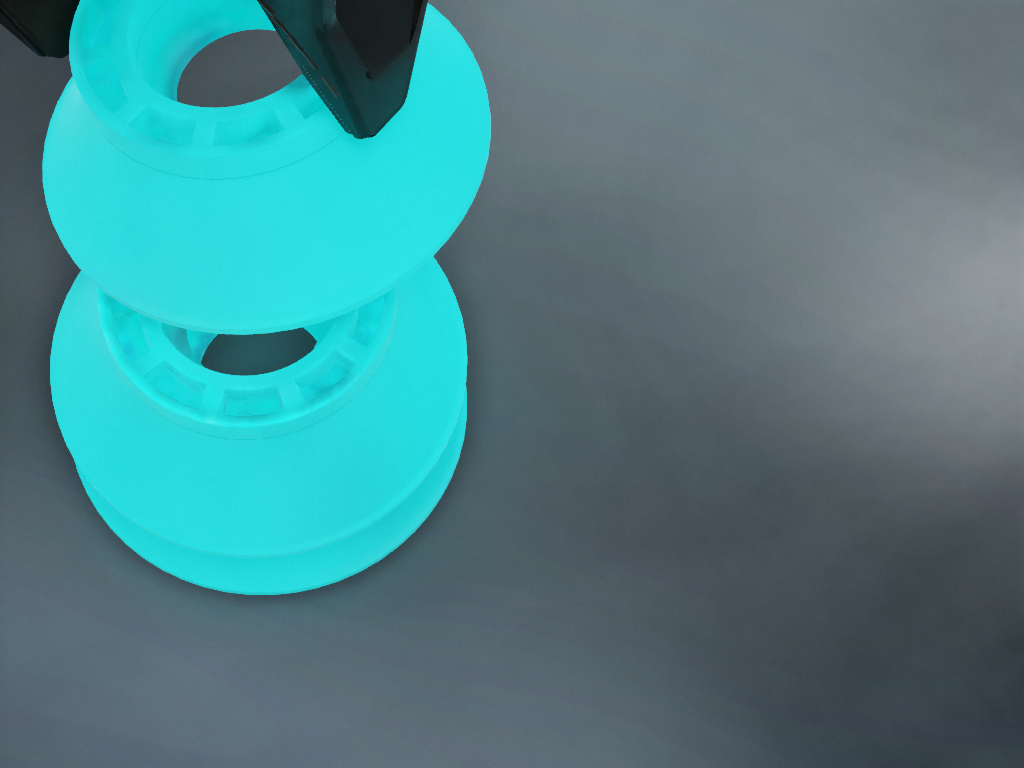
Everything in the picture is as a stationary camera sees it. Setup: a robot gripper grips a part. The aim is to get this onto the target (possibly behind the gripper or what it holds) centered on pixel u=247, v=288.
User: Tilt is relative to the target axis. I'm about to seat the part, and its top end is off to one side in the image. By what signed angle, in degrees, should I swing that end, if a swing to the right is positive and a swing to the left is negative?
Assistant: 6°
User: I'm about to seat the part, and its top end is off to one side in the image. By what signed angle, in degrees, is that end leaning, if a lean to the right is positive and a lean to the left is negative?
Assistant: -6°
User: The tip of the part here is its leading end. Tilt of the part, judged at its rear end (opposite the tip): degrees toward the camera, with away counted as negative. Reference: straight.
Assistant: -8°
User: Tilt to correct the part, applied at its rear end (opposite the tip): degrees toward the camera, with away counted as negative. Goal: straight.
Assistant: 8°
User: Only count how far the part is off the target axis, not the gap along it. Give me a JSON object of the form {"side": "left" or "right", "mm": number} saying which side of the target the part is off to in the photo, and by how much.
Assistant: {"side": "right", "mm": 6}
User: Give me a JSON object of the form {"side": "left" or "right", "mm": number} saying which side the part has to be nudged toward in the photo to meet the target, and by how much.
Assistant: {"side": "left", "mm": 6}
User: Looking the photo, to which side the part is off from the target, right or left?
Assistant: Right
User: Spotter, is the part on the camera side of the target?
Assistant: No
